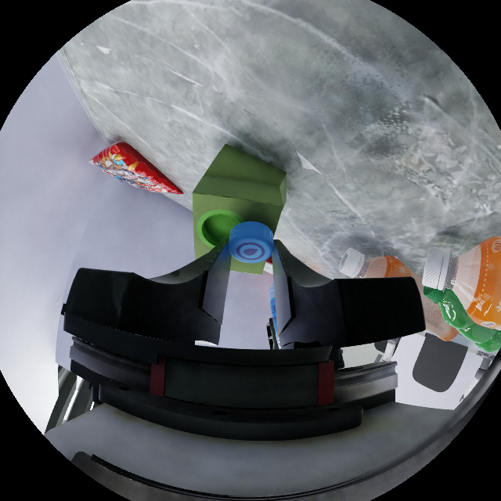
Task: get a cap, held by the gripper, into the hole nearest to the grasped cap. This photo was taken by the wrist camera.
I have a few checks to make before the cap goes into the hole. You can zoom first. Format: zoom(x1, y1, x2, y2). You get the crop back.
zoom(170, 150, 350, 330)
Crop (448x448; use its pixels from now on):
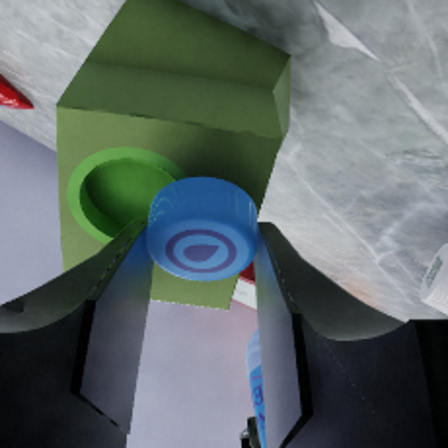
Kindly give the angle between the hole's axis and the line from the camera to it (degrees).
39.5 degrees
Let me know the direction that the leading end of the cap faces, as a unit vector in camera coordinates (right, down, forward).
[0.05, -0.78, 0.62]
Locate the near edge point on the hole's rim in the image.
[135, 159]
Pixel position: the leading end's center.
[203, 216]
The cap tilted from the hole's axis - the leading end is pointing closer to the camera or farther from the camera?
Closer
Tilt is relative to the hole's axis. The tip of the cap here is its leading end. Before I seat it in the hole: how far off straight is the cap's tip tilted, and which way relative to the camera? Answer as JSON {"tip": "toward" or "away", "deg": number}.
{"tip": "toward", "deg": 7.8}
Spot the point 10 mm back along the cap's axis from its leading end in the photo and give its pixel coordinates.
[201, 241]
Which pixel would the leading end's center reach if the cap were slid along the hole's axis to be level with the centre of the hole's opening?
[203, 206]
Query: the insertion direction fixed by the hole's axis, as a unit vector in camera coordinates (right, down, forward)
[0.04, -0.69, 0.72]
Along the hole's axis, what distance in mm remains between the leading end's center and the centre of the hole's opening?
5.1 mm
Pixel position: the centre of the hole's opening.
[131, 203]
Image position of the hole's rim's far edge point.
[128, 242]
